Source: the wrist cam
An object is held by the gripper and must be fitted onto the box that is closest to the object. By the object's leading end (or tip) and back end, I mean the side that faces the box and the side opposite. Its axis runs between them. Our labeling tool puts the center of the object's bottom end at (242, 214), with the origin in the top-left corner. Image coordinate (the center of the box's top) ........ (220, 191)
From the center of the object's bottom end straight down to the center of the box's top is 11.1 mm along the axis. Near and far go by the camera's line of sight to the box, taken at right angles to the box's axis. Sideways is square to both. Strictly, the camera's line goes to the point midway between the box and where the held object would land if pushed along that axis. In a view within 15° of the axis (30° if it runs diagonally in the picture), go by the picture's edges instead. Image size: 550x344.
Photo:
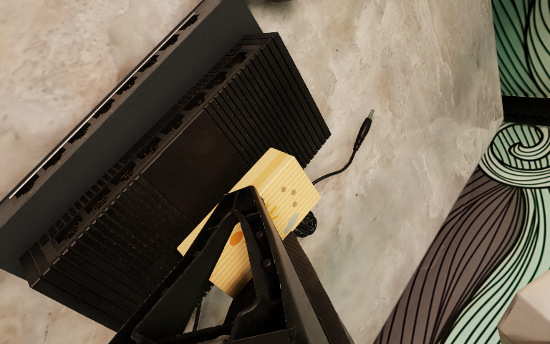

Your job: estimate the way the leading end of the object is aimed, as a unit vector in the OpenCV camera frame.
[-0.59, -0.28, 0.75]
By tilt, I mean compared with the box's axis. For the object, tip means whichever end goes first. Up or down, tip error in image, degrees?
Up 5.2°
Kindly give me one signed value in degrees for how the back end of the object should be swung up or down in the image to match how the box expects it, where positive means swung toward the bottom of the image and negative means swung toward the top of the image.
-5.2°
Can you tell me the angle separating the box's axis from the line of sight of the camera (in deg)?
36.8°
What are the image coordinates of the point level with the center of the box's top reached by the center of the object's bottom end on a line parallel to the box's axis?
(228, 206)
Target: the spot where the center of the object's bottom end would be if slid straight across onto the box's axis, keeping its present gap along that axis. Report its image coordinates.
(234, 198)
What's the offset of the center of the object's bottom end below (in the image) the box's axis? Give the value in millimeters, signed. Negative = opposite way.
4.5
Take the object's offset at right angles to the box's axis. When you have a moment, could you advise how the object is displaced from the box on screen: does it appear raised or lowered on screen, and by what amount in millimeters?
Lowered, 4.5 mm
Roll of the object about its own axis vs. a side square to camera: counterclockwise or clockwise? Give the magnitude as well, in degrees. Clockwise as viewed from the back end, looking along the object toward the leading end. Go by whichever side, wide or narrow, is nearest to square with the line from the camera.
Clockwise, 9.2°
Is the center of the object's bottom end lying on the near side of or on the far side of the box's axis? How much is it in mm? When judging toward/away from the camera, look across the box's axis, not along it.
Far side, 8.4 mm
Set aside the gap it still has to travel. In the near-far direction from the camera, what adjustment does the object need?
Move it nearer the camera.
